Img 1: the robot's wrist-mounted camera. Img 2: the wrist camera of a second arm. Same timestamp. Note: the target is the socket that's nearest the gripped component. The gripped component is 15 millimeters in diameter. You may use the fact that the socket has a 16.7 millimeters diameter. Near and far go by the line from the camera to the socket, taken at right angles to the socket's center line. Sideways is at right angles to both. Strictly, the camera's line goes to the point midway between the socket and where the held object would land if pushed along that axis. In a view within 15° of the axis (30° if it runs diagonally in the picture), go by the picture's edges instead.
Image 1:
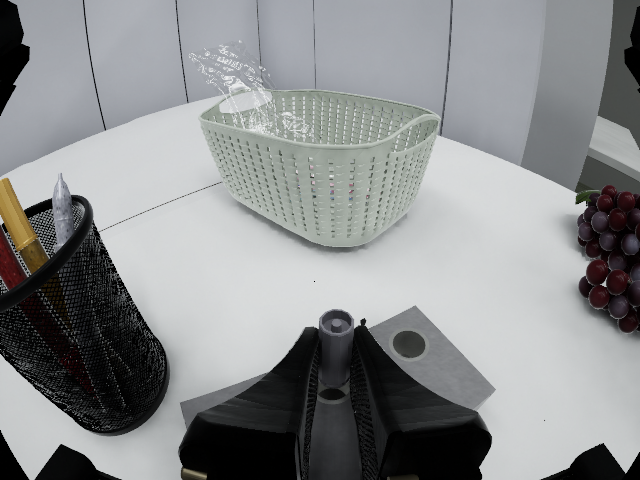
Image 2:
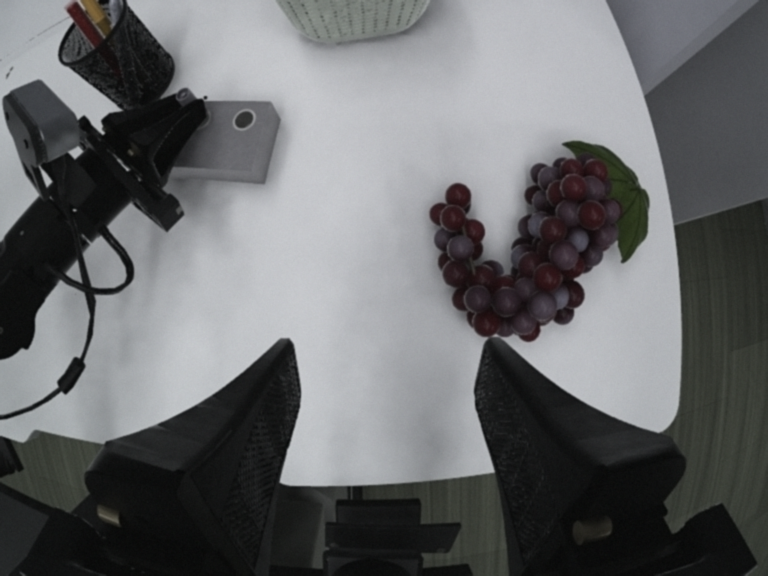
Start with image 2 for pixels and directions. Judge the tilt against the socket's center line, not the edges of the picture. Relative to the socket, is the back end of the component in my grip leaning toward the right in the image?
Yes

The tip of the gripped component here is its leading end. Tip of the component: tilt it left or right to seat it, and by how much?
Right by 2°
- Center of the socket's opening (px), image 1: (332, 383)
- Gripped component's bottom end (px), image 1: (333, 373)
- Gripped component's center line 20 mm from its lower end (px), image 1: (335, 348)
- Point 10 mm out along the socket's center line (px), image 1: (332, 373)
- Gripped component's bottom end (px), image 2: (200, 114)
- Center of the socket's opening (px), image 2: (200, 119)
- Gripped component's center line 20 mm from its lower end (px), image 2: (190, 103)
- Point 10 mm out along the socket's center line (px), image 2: (195, 114)
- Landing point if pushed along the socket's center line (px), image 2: (202, 117)
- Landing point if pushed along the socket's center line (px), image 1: (333, 379)

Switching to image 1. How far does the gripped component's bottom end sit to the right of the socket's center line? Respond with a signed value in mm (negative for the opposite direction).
1

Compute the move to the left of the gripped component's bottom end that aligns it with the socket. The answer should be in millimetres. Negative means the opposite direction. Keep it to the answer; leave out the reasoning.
1
